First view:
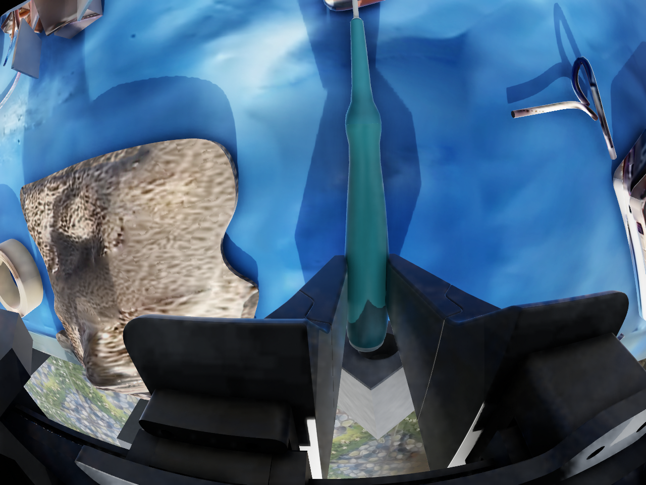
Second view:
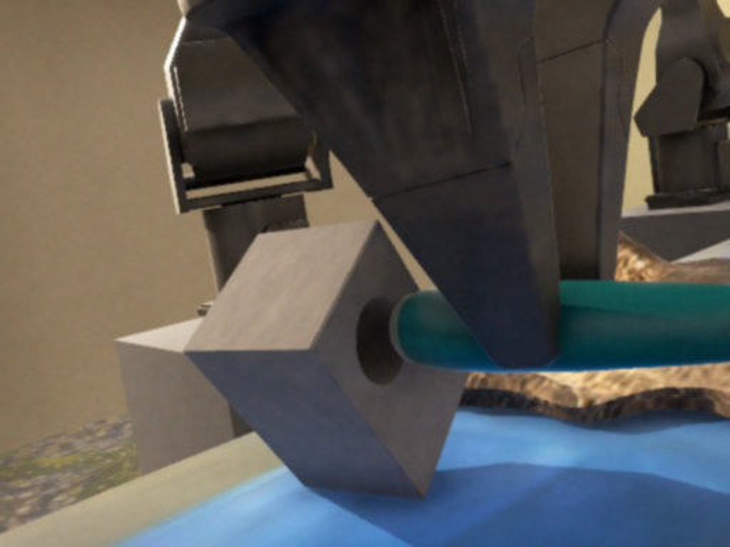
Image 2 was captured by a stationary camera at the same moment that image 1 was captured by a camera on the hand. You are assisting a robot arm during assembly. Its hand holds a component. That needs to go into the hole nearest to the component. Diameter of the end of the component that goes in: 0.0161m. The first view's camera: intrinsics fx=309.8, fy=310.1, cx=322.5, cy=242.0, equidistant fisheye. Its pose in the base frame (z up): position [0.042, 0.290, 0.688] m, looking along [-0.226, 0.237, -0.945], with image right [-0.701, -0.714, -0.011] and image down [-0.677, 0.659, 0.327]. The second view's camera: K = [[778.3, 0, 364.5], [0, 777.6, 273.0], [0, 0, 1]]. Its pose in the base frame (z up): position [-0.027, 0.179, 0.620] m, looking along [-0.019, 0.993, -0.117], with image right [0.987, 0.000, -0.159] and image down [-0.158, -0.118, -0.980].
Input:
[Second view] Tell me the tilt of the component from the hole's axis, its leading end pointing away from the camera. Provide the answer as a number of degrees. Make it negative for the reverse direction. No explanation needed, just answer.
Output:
7
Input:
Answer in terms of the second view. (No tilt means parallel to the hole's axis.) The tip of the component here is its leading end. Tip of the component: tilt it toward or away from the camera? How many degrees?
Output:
Toward, 7°
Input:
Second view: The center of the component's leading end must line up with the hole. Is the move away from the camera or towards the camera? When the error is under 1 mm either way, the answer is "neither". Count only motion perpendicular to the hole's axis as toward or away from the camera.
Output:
towards
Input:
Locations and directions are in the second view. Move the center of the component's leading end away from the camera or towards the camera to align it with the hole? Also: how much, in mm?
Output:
towards, 4.4 mm
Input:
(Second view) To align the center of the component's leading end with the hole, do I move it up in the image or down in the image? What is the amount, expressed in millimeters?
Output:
down, 2.3 mm
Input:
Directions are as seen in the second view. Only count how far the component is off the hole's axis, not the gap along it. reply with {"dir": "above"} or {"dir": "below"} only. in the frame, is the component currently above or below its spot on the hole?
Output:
{"dir": "above"}
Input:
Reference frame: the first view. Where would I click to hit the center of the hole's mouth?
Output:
(378, 345)
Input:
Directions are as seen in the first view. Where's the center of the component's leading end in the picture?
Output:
(366, 343)
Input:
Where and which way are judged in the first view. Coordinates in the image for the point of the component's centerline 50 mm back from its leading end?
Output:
(366, 221)
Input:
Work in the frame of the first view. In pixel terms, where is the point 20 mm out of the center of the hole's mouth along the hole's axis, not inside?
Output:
(373, 304)
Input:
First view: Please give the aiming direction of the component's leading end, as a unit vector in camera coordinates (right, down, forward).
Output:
[0.06, 0.94, 0.34]
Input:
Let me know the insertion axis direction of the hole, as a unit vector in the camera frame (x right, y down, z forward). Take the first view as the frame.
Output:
[0.18, 0.93, 0.32]
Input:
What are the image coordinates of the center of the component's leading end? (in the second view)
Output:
(406, 328)
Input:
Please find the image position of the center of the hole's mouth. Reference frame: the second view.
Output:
(381, 340)
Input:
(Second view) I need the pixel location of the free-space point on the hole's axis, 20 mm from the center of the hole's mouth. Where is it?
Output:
(473, 339)
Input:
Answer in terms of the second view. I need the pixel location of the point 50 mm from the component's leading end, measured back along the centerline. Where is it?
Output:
(655, 324)
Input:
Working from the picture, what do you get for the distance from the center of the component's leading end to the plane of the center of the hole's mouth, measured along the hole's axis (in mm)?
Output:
2.9 mm
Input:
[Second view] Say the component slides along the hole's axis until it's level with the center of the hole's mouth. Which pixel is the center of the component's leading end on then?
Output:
(393, 328)
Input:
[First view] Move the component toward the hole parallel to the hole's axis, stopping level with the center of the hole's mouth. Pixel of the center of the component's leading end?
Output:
(367, 349)
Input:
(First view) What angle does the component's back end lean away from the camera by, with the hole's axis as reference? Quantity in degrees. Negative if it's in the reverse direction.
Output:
-1
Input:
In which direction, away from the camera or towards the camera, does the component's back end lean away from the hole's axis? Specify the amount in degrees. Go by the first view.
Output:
towards, 1°
